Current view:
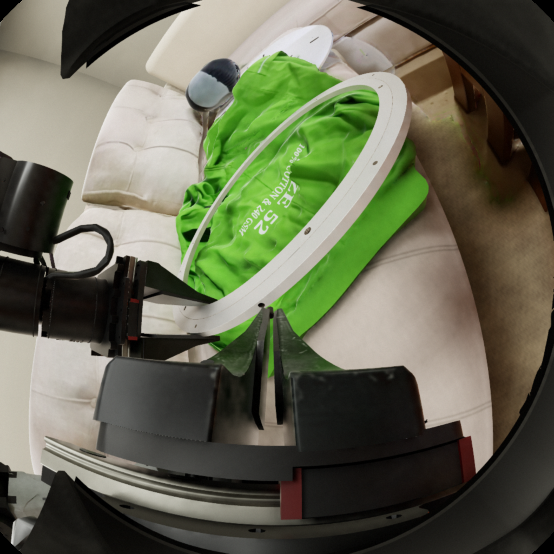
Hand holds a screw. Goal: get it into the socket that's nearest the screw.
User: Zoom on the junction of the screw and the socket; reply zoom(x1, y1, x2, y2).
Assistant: zoom(220, 260, 320, 360)
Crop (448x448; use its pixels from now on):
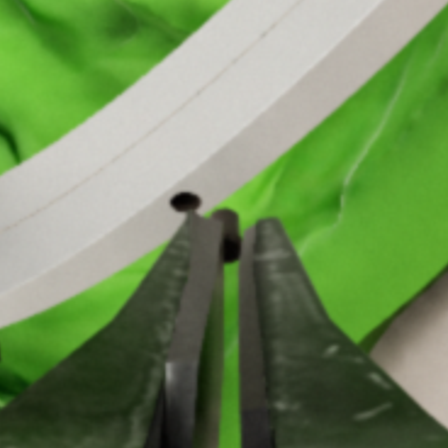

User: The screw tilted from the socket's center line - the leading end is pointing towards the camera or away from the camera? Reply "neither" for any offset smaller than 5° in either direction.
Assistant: away

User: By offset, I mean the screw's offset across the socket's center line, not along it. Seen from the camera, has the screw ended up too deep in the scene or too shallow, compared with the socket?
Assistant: Too shallow

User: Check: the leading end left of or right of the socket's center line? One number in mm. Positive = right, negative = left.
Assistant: +5.3

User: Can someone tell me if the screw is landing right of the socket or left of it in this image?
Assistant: It's landing right of it.

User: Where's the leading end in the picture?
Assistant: (224, 220)

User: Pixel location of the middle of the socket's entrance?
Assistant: (185, 202)

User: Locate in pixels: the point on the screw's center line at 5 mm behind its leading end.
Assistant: (225, 242)

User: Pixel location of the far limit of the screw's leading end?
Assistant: (224, 232)

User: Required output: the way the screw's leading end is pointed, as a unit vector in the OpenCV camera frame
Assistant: [-0.05, -0.49, 0.87]

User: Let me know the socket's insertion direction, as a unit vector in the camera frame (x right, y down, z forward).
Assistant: [-0.04, -0.69, 0.72]

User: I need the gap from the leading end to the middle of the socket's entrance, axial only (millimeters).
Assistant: 5.5 mm

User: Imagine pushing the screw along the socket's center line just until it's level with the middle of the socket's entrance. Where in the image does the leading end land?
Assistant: (223, 189)

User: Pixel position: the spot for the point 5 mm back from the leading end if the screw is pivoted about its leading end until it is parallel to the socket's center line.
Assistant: (225, 249)
